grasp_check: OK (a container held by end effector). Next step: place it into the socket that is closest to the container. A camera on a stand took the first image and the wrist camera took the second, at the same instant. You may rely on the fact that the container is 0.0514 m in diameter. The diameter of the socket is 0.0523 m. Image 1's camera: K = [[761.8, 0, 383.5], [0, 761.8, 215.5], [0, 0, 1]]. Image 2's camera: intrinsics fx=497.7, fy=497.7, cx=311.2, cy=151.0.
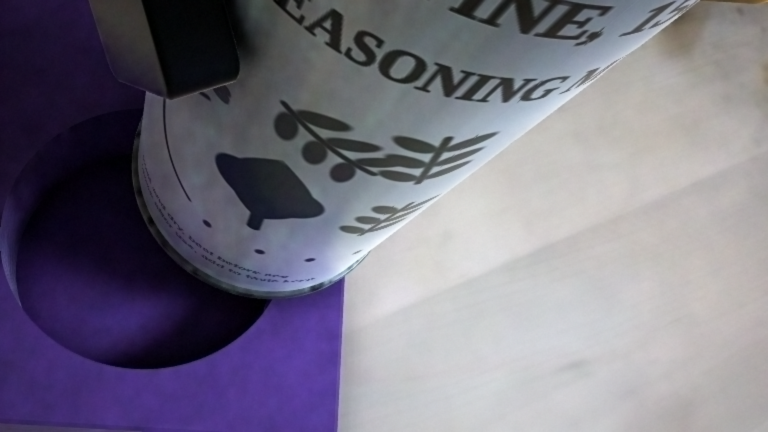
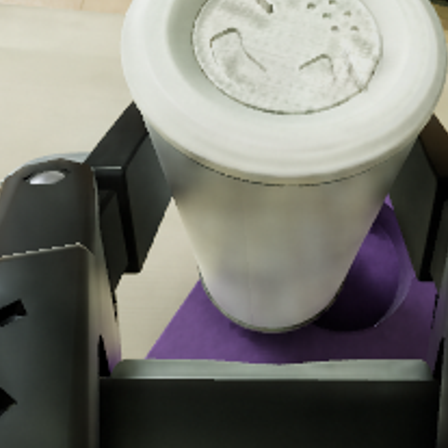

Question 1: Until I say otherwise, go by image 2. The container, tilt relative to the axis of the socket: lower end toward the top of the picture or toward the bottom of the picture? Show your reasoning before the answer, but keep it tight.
Lower end at [274, 254]
50 mm back along its center line: [278, 192]
If it were straight, that would be at [278, 207]
The difference has a component of 15.2 px toward the top of the picture
At about 3.72 px/mm, that's 15.2 / 3.72 = 4.1 mm
Its tail end leans asin(4.1 / 50) = 5° that way, so its lower end points toward the bottom of the picture
=> Down
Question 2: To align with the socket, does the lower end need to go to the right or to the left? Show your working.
Lower end at [274, 254], socket at [342, 254]
Gap along the axis ≈ 4.6 mm
Pushed straight in, it lands at [273, 257]
Its miss has a component of 68.4 px to the left
Scale that way ≈ 2.81 px/mm
Offset = 68.4 / 2.81 = 24.3 mm
=> Right
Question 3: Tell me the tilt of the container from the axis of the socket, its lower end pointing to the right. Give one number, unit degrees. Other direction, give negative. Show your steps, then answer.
Lower end at [274, 254]
50 mm back along its center line: [278, 192]
If it were straight, that would be at [278, 207]
The difference has a component of 1.0 px to the left
At about 3.93 px/mm, that's 1.0 / 3.93 = 0.3 mm
Its tail end leans asin(0.3 / 50) = 0° that way
=> 0
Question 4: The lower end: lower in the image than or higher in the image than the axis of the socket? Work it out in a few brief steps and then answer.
Lower end at [274, 254], socket at [342, 254]
Gap along the axis ≈ 4.6 mm
Pushed straight in, it lands at [273, 257]
Its miss has a component of 4.7 px toward the bottom of the picture
Scale that way ≈ 2.81 px/mm
Offset = 4.7 / 2.81 = 1.7 mm
=> Lower
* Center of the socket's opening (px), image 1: [152, 230]
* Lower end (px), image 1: [268, 171]
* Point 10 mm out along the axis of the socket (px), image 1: [153, 212]
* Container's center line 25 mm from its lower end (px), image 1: [297, 121]
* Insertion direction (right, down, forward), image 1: [-0.29, 0.35, 0.89]
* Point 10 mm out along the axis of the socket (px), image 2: [346, 247]
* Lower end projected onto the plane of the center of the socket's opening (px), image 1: [264, 180]
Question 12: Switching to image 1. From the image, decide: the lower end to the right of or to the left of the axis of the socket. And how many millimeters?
18.5 mm right
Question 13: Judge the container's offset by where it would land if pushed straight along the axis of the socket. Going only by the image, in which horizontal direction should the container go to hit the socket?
Leftward
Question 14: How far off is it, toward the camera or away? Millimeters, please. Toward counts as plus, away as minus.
-15.9 mm
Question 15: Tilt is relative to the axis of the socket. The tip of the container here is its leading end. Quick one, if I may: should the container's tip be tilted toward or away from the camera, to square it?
Toward
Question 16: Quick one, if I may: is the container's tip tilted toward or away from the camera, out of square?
Away
